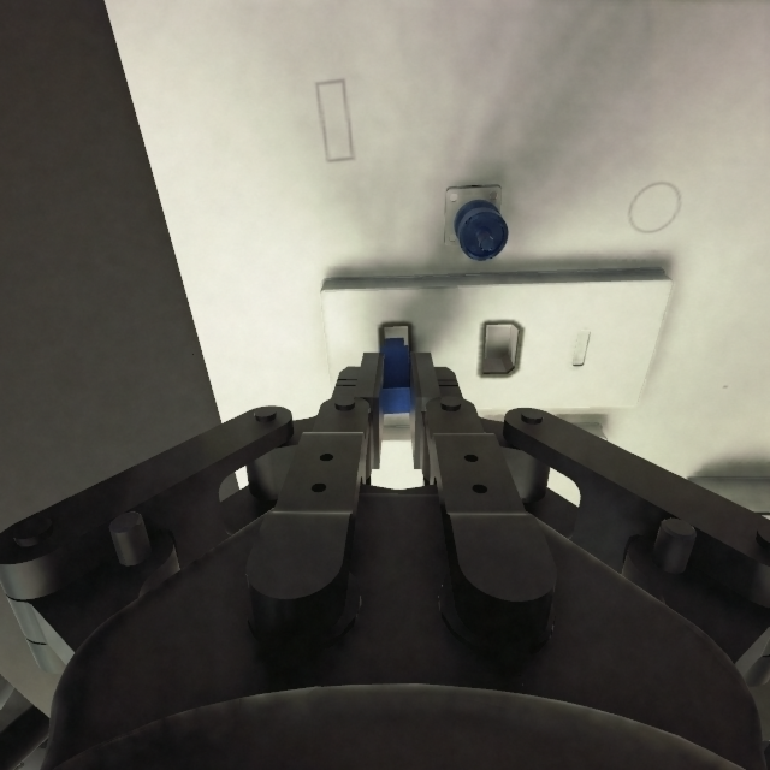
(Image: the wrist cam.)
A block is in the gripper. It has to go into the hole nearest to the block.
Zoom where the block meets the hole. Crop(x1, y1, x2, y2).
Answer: crop(330, 300, 460, 430)
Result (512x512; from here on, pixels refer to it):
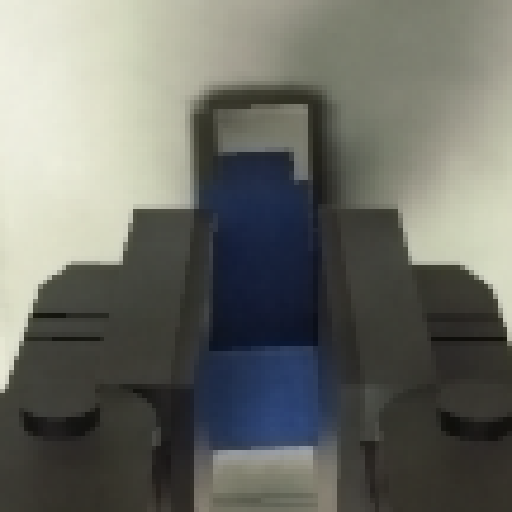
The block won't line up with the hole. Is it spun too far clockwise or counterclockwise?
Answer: It's spun 4° too far counterclockwise.
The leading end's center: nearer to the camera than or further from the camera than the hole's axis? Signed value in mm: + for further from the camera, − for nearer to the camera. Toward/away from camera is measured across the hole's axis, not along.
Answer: 1.5
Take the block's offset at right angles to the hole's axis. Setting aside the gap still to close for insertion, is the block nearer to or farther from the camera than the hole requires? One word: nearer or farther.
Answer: farther
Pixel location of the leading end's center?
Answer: (264, 238)
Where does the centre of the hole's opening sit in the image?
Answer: (265, 207)
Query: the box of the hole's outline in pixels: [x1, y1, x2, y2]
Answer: [215, 108, 313, 299]
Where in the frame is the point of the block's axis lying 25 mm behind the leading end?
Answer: (263, 391)
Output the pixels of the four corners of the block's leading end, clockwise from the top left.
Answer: (219, 153), (292, 147), (307, 320), (238, 325)
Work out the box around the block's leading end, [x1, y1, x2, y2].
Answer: [219, 147, 307, 325]
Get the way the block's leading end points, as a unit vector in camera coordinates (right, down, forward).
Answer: [0.03, -0.53, 0.85]
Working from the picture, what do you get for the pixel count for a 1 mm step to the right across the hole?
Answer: 11.0
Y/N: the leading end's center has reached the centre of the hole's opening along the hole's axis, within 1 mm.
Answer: no
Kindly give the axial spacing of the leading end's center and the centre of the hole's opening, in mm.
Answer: 3.2 mm
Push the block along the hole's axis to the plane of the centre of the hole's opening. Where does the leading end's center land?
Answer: (264, 221)
